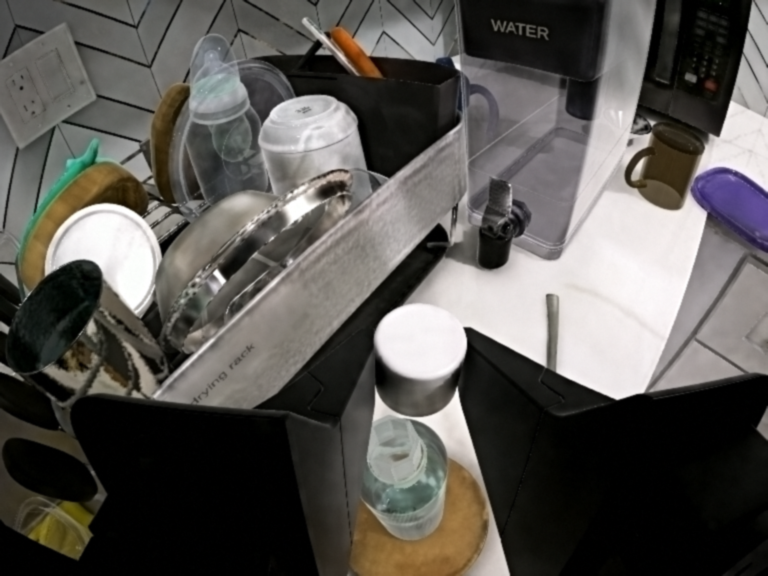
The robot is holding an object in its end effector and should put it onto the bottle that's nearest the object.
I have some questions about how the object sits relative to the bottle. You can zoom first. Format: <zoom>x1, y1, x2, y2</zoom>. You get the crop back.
<zoom>320, 300, 560, 540</zoom>
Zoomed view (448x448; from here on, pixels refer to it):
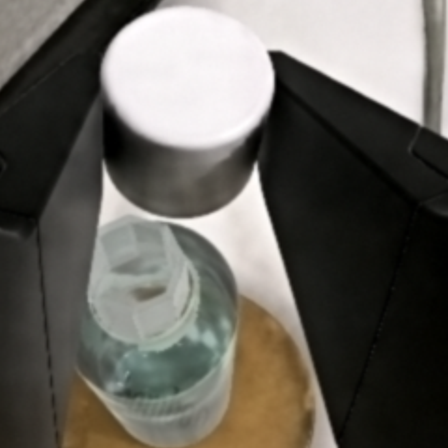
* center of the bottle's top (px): [130, 263]
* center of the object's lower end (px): [179, 150]
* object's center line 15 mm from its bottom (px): [185, 96]
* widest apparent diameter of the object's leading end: 152 px
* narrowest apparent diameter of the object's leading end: 131 px
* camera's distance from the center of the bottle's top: 12.1 cm
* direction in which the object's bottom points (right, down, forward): [0.01, 0.68, 0.73]
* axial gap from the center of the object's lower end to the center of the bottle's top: 16.1 mm
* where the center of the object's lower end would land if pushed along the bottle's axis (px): [183, 194]
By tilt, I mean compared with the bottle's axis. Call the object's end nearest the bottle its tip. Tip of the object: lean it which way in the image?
Right
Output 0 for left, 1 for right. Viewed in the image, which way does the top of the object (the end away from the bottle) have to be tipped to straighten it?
0
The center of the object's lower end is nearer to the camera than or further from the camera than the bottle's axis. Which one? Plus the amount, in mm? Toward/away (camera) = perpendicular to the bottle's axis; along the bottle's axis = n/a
10.6 mm further
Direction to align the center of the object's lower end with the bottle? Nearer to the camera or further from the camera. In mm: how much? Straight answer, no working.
10.6 mm nearer
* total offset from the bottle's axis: 15.0 mm
